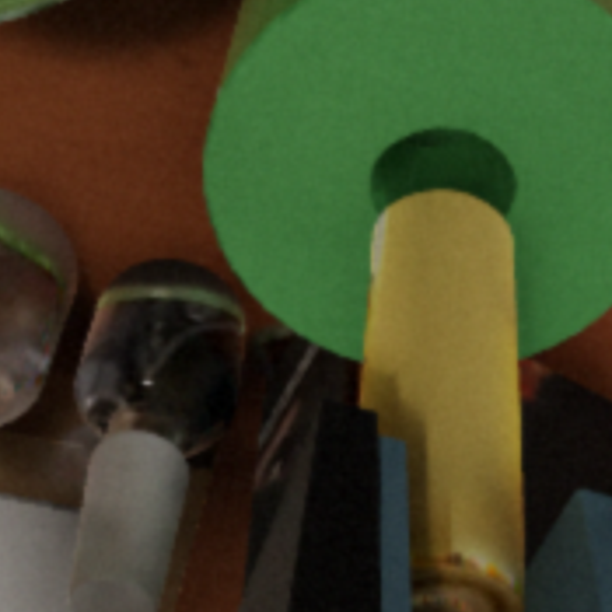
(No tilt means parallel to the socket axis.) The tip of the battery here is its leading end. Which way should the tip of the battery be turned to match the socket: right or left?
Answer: Left
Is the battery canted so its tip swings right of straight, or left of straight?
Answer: Right
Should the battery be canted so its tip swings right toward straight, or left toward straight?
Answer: Left
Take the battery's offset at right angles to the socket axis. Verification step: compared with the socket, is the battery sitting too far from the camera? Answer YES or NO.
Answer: NO
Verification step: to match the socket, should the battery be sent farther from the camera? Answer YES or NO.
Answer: YES
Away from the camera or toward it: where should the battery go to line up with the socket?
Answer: Away from it
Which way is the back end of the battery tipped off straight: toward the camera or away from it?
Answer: The back end is tipped away from the camera.
